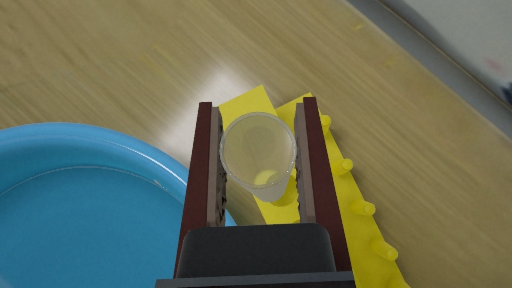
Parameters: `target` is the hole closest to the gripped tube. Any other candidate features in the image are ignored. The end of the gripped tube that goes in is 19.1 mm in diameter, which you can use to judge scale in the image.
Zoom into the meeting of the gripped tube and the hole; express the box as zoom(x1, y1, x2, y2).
zoom(230, 130, 330, 230)
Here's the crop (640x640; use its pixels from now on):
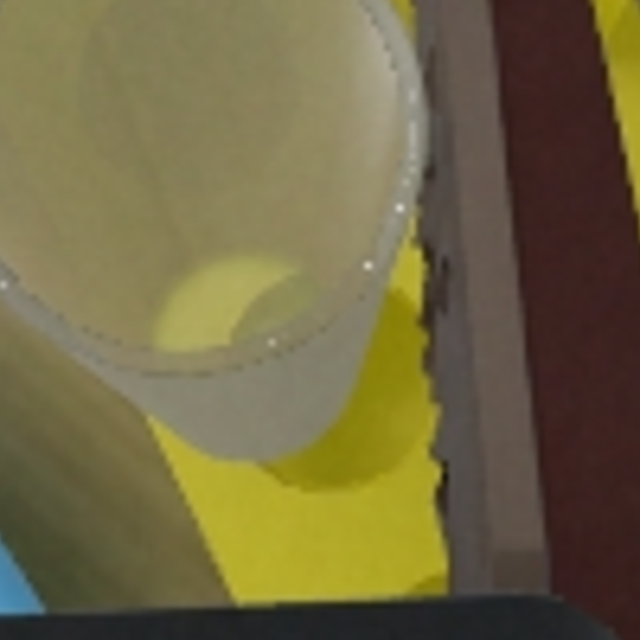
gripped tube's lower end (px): [250, 358]
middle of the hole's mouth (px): [332, 380]
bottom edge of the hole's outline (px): [332, 495]
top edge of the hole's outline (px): [331, 266]
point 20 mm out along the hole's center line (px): [331, 381]
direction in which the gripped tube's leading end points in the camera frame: [0.04, 0.12, 0.99]
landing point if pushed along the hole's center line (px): [254, 359]

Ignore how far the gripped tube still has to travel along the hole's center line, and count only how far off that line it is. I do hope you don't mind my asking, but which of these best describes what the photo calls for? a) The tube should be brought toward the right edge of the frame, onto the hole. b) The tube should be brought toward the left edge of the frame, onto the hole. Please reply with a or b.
a

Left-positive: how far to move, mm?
-7 mm

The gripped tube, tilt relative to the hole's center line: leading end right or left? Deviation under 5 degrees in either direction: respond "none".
none

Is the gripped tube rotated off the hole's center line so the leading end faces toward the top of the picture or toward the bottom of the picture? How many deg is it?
down, 2 degrees

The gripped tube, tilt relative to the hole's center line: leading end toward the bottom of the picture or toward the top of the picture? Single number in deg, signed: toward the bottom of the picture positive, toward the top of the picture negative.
+2

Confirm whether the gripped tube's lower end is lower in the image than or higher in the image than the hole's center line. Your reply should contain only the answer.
higher
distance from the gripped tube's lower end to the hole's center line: 8 mm
